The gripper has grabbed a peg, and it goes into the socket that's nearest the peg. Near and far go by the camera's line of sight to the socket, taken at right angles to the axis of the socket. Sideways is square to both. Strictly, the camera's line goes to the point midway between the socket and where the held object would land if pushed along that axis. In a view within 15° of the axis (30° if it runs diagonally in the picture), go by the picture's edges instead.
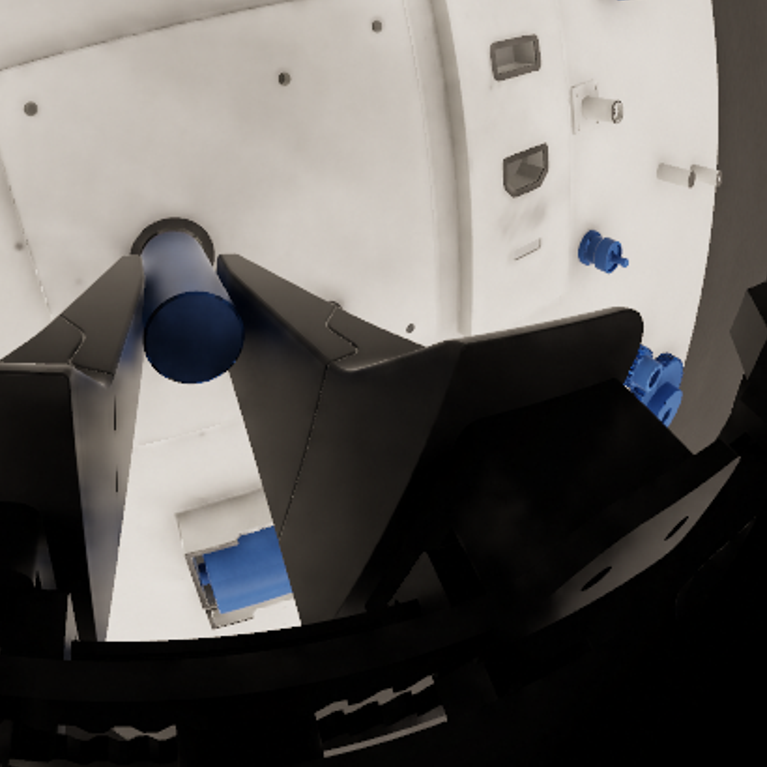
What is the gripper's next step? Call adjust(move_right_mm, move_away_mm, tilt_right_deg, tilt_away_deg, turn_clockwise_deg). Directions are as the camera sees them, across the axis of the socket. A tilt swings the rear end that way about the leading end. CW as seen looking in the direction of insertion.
adjust(0.3, 0.2, 2, 8, 0)
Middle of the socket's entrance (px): (172, 259)
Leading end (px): (172, 262)
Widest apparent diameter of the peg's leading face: 65 px
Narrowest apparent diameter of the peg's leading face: 62 px
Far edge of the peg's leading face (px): (185, 290)
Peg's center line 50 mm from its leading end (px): (197, 343)
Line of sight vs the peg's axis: 16 degrees
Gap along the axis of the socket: 2.2 mm
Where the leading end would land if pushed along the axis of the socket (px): (171, 259)
